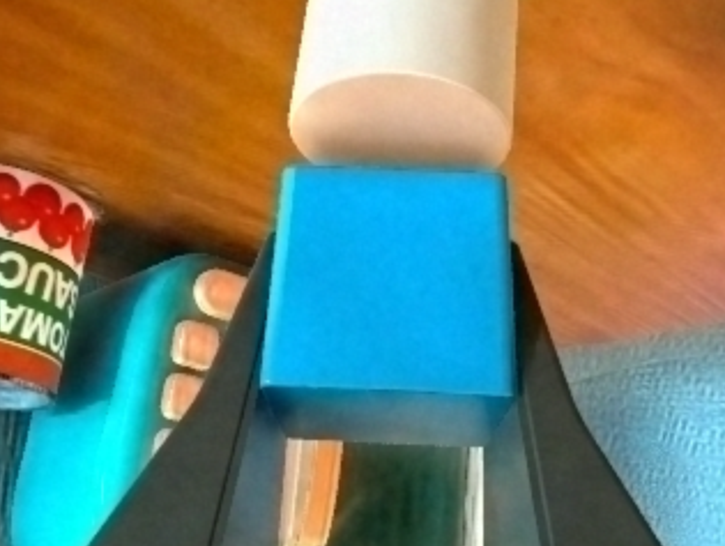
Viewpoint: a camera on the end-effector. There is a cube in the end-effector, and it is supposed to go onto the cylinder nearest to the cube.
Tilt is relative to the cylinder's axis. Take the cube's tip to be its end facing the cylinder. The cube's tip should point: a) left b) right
b

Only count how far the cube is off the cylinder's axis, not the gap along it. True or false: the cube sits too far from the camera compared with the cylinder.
True

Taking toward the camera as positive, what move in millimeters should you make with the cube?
15 mm
